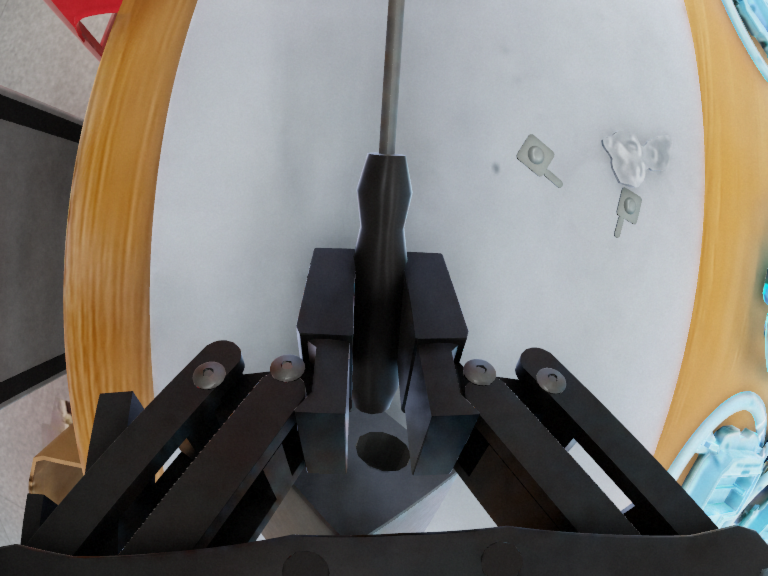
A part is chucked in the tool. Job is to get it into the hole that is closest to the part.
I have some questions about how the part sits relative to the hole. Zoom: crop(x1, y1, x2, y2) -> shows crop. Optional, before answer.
crop(190, 250, 470, 530)
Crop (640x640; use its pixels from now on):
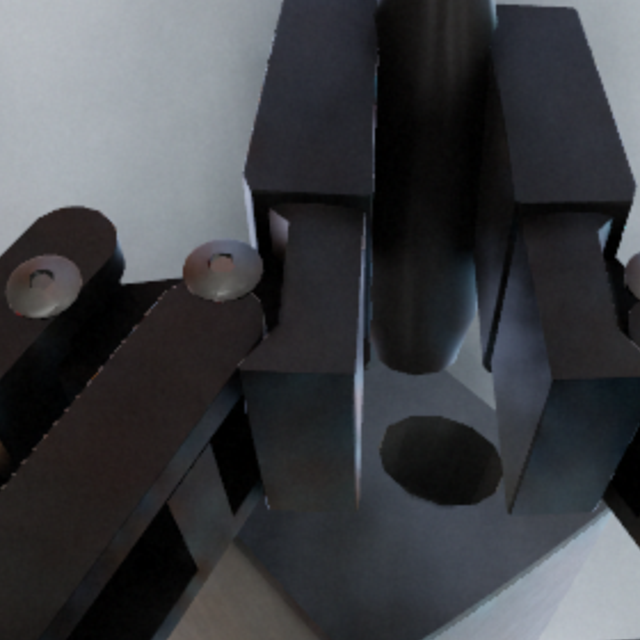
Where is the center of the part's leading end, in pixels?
(415, 353)
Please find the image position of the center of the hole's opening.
(441, 458)
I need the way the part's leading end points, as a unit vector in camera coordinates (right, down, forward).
[-0.06, 0.91, 0.42]
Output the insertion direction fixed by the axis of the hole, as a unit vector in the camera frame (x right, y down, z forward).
[-0.25, 0.91, 0.33]
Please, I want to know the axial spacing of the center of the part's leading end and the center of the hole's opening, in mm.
11.0 mm
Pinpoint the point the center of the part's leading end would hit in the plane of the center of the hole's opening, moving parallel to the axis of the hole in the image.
(389, 437)
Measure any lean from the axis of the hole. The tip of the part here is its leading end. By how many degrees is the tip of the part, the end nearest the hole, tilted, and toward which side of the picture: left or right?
10° to the right
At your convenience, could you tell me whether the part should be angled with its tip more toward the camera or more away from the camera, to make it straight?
Toward
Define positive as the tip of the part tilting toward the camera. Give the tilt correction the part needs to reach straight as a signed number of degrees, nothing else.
7
